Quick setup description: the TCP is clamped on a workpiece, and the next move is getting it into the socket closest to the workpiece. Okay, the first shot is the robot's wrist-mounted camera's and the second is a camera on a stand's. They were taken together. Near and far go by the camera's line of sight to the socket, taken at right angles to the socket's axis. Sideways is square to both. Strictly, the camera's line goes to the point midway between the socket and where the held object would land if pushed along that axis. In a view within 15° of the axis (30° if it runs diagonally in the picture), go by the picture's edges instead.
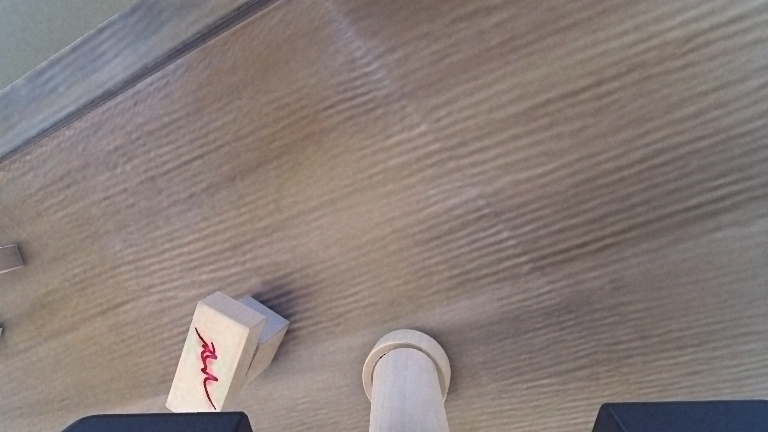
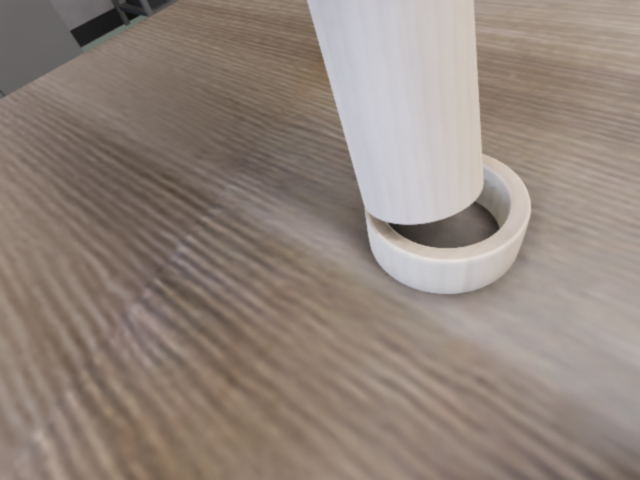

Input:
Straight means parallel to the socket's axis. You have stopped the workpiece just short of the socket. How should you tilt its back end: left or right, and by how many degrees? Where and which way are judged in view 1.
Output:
Left, 14°

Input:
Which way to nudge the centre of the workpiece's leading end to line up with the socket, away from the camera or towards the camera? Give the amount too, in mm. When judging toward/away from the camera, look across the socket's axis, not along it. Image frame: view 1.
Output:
6.2 mm away

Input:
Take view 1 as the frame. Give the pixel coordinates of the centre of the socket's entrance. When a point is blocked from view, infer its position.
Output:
[403, 383]

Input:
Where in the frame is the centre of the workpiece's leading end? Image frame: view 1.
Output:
[405, 377]

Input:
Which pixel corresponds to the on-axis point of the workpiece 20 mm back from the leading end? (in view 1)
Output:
[406, 403]

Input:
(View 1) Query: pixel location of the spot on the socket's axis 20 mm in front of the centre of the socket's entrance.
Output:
[393, 406]

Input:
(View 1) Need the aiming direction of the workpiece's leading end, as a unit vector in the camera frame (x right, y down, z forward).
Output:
[0.02, -0.16, 0.99]

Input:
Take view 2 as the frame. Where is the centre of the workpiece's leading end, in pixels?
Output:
[420, 188]

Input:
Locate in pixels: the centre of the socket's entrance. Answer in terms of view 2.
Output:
[443, 197]

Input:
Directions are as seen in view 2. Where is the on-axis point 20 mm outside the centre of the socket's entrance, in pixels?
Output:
[447, 135]

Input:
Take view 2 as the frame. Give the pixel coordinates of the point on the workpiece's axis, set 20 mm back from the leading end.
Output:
[408, 115]

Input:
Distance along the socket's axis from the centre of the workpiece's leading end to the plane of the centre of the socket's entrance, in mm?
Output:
5.3 mm

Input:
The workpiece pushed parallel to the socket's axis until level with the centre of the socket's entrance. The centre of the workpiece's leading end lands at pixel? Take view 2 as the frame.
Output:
[420, 202]

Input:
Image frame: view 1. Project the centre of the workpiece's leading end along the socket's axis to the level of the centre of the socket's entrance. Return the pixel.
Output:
[407, 372]
